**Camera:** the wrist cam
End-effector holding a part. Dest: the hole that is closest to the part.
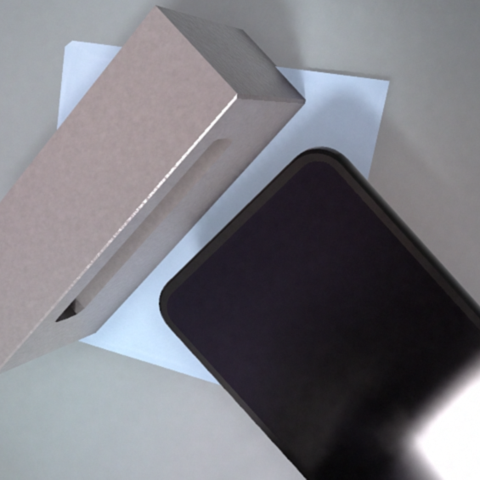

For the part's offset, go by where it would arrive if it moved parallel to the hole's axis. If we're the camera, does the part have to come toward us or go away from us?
away from us

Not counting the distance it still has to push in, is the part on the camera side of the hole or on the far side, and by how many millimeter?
On the camera side, 2.5 mm.

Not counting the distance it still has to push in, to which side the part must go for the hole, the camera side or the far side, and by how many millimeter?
To the far side, 2.5 mm.

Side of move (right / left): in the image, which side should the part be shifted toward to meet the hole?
Left

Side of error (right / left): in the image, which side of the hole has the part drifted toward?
Right

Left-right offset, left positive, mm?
-20.2 mm

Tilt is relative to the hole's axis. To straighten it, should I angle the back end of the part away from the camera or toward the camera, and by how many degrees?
Toward the camera, 5 degrees

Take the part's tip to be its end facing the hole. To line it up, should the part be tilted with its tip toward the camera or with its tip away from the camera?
Tilt it 5° with its tip away from the camera.

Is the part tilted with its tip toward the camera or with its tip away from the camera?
It's tilted 5° with its tip toward the camera.
